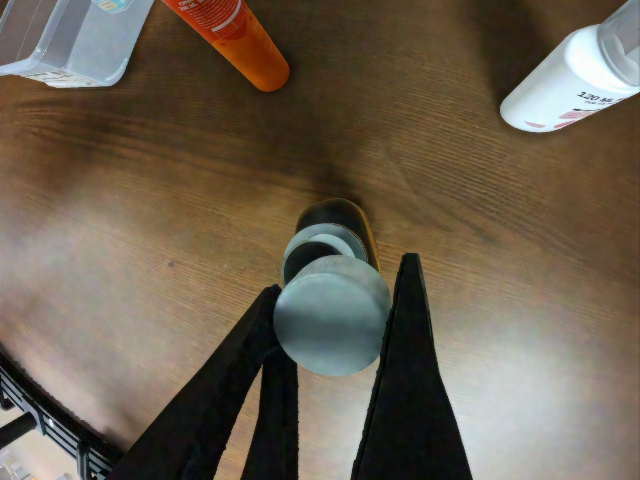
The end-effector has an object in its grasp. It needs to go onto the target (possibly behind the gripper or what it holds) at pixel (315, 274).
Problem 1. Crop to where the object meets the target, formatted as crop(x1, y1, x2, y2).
crop(200, 170, 440, 410)
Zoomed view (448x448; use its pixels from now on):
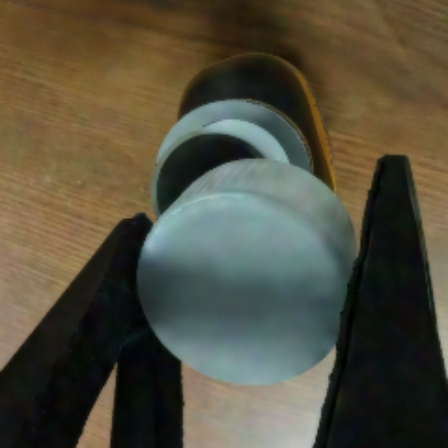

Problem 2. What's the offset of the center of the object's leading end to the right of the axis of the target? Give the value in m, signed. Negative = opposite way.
0.008

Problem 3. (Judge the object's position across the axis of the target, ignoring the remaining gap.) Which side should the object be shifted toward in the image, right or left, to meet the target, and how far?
Left, 8 mm

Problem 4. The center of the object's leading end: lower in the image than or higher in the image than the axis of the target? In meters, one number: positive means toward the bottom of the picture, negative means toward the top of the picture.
0.008

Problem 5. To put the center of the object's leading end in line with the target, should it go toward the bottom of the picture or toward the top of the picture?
Up

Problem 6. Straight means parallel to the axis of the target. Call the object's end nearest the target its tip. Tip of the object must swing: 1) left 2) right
1

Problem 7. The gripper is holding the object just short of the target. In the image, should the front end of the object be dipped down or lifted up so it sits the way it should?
down

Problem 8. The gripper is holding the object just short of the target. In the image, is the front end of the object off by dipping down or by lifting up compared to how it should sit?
up

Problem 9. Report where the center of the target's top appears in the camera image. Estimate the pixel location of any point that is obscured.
[215, 195]

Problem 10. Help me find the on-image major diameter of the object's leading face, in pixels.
191

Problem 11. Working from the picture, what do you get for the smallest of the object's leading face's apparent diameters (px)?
173

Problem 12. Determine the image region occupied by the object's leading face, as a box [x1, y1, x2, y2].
[169, 157, 357, 334]

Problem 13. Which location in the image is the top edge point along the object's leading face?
[259, 157]

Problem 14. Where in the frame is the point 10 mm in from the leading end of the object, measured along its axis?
[248, 277]

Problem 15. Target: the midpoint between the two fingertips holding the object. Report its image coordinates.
[260, 233]

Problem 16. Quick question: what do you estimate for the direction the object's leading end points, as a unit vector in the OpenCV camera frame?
[0.24, -0.19, 0.95]

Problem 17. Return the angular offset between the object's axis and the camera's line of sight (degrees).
25

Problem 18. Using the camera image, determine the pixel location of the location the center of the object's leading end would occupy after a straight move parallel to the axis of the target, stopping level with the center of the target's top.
[264, 244]
